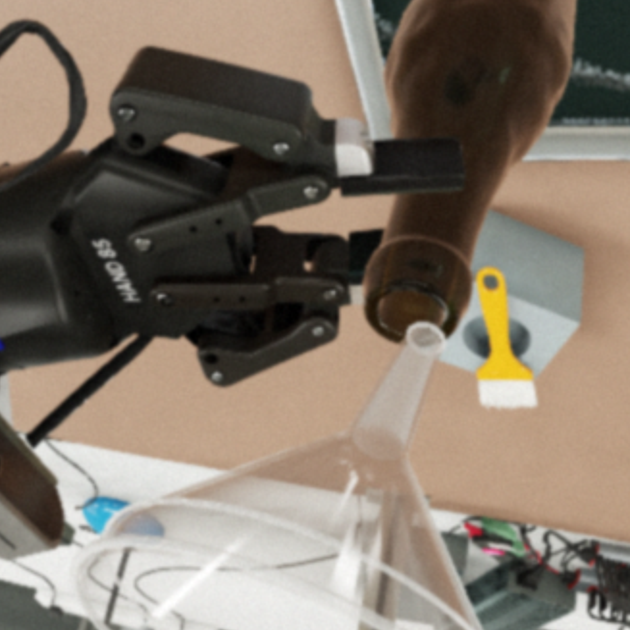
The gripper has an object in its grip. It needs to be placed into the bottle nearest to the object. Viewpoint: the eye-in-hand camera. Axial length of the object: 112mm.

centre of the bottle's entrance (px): [410, 316]
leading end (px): [426, 337]
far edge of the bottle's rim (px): [405, 337]
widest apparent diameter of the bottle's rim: 68 px
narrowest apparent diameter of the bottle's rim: 46 px
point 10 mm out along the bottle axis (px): [404, 341]
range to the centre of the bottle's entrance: 22.4 cm
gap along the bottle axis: 4 mm
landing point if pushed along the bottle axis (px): [428, 327]

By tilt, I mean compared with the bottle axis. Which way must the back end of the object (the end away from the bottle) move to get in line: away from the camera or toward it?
Away from the camera

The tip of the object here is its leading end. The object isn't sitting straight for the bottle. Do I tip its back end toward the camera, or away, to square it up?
Away

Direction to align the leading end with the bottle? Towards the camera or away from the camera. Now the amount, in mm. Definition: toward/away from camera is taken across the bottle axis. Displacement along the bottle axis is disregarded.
towards, 3 mm

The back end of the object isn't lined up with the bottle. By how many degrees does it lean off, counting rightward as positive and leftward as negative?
-10°
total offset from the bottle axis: 7 mm
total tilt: 11°
